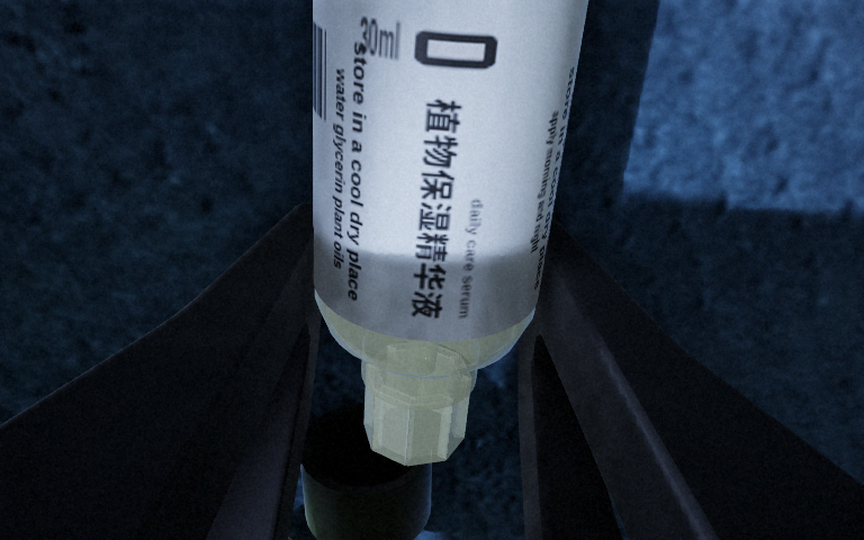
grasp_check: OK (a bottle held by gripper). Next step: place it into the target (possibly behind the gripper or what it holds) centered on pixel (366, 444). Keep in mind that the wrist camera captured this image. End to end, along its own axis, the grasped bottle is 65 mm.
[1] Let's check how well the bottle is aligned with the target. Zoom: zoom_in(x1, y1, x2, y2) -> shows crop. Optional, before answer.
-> zoom_in(240, 70, 690, 520)
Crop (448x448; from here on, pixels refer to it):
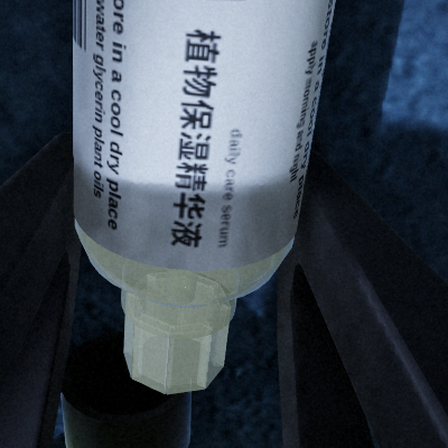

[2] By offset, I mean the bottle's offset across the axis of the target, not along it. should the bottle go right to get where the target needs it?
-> no

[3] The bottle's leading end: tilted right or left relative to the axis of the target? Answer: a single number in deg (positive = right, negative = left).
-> -4

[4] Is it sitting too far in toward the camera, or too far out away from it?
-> Too far out away from it

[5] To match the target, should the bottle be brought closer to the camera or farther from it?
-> Closer

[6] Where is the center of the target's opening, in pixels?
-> [125, 373]

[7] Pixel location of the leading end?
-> [173, 359]

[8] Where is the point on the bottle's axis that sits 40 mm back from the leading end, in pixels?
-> [196, 85]

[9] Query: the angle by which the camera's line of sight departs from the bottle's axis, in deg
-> 49°

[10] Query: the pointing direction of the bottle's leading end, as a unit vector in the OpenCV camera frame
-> [-0.07, 0.87, 0.48]

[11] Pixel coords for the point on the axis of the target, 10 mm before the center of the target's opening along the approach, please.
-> [123, 315]

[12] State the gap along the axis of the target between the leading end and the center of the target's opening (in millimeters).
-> 1 mm

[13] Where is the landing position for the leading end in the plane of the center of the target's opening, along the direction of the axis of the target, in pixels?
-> [173, 367]
